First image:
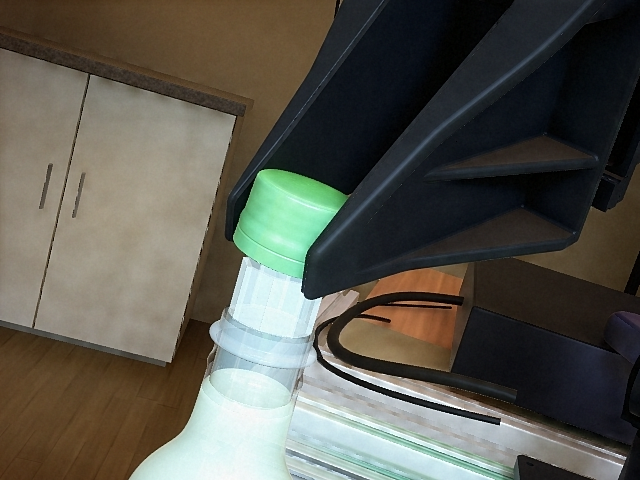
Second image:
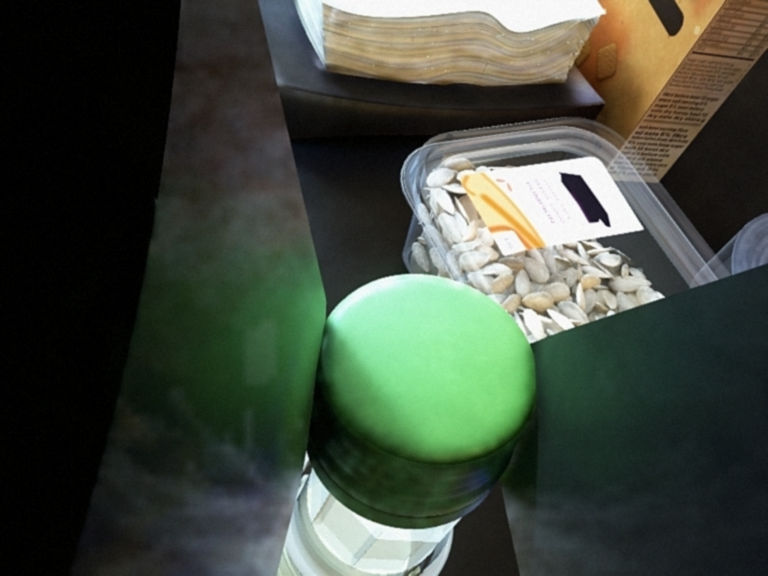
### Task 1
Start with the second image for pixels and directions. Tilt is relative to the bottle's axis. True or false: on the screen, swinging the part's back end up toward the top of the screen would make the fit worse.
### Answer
True

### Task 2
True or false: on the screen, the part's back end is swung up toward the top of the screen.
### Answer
True

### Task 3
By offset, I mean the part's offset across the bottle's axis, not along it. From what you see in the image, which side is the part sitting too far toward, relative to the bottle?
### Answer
The left

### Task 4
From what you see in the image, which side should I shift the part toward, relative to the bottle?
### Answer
The right

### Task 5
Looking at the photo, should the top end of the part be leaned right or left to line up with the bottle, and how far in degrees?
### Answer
Right, 7°

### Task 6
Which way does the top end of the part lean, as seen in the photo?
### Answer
Left

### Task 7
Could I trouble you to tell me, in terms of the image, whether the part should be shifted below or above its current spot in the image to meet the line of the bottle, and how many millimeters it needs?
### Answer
Below, 2.8 mm

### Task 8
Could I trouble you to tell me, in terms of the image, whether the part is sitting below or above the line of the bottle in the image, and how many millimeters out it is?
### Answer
Above, 2.8 mm

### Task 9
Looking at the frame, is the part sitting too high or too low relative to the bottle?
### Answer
Too high
